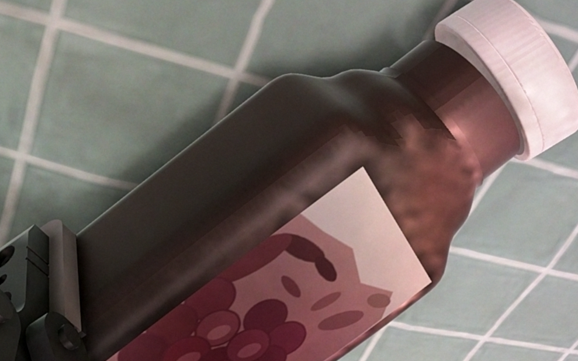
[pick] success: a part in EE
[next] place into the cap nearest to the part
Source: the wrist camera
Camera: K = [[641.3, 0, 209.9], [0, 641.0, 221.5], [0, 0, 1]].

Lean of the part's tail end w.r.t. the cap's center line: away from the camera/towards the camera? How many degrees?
Towards, 8°
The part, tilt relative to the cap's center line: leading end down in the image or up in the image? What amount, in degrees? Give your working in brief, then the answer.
Leading end at (467, 99)
50 mm back along its center line: (304, 223)
If it were straight, that would be at (293, 206)
The difference has a component of 20.3 px down in the image
At about 3.88 px/mm, that's 20.3 / 3.88 = 5.2 mm
Its tail end leans asin(5.2 / 50) = 6° that way, so its leading end points up in the image
Final answer: Up, 6°
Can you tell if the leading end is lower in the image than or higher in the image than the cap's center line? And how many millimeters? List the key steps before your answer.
Leading end at (467, 99), cap at (479, 93)
Gap along the axis ≈ 4.0 mm
Pushed straight in, it lands at (482, 90)
Its miss has a component of 1.2 px up in the image
Scale that way ≈ 4.04 px/mm
Offset = 1.2 / 4.04 = 0.3 mm
Final answer: Higher, 0.3 mm
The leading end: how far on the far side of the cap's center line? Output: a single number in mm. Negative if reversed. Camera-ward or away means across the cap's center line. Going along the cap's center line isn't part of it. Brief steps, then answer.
Leading end at (467, 99), cap at (479, 93)
Gap along the axis ≈ 4.0 mm
Pushed straight in, it lands at (482, 90)
Its miss has a component of 3.5 px towards the camera
Scale that way ≈ 0.97 px/mm
Offset = 3.5 / 0.97 = 3.6 mm
Final answer: -3.6
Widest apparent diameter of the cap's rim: 147 px
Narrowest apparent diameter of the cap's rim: 35 px
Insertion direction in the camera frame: [0.83, -0.52, -0.22]
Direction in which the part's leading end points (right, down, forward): [0.79, -0.61, -0.08]
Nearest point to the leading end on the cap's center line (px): (465, 102)
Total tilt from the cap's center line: 10°
